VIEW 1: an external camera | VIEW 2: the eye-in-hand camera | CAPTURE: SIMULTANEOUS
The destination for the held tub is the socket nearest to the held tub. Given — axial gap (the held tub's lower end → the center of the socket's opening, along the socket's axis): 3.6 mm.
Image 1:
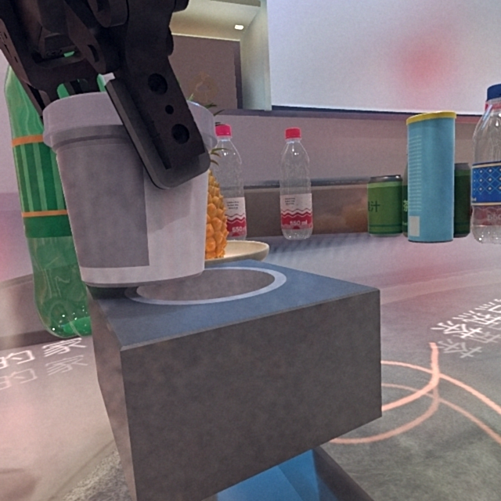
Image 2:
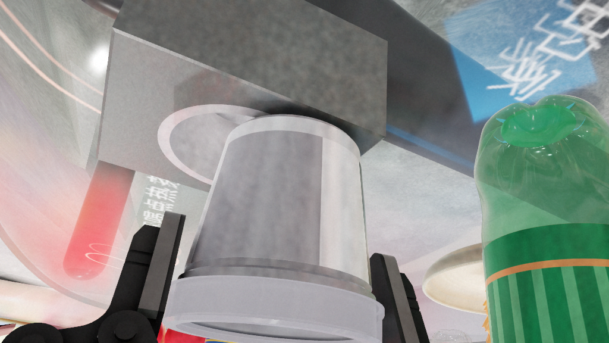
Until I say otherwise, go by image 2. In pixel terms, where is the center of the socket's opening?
[240, 156]
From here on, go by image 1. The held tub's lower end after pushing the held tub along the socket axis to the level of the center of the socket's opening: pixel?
[146, 284]
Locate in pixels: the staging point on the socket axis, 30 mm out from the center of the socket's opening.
[201, 214]
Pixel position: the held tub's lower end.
[145, 277]
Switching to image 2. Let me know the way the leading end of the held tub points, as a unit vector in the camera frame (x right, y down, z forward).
[0.09, -0.89, 0.45]
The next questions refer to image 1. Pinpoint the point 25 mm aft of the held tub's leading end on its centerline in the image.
[141, 220]
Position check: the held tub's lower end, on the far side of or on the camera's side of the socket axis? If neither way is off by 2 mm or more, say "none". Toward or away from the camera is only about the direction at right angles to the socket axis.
far side
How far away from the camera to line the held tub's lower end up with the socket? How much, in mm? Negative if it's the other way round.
-7.5
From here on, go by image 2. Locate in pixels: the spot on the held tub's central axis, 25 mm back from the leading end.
[286, 209]
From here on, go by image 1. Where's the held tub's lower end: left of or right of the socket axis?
left
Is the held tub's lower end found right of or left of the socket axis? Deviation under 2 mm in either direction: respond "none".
left
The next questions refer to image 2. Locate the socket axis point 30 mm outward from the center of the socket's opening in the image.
[226, 221]
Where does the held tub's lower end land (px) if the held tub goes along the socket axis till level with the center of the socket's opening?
[294, 142]
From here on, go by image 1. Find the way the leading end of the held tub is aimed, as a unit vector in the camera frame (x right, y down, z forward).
[0.05, 1.00, 0.08]
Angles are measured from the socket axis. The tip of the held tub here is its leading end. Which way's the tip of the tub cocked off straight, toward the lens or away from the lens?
Toward
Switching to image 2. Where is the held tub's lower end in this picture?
[293, 150]
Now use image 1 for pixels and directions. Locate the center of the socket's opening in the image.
[207, 282]
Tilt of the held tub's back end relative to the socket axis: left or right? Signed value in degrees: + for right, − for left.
1.3
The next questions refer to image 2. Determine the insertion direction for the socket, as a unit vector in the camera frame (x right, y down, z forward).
[0.11, -0.86, 0.49]
